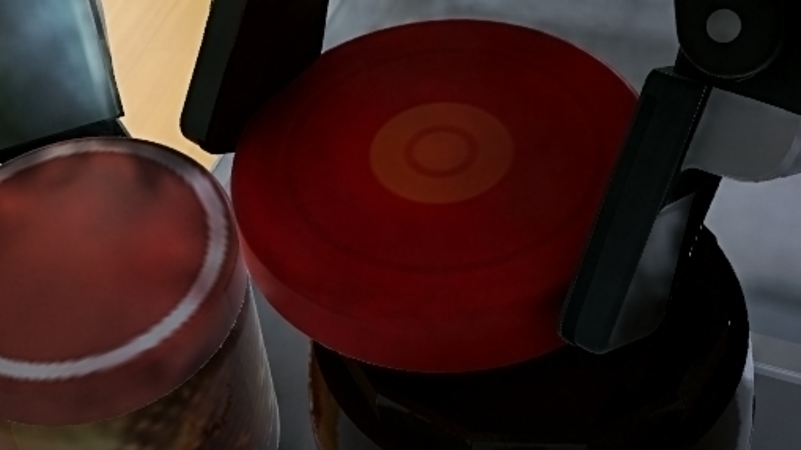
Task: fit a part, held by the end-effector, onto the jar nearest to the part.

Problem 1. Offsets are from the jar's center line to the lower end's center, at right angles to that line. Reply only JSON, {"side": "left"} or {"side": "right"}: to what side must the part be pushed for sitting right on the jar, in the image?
{"side": "right"}
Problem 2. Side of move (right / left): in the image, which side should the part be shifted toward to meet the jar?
Right
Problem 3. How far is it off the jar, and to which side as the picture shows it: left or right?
11 mm to the left
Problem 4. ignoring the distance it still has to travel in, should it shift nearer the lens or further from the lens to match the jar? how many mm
nearer the lens, 13 mm
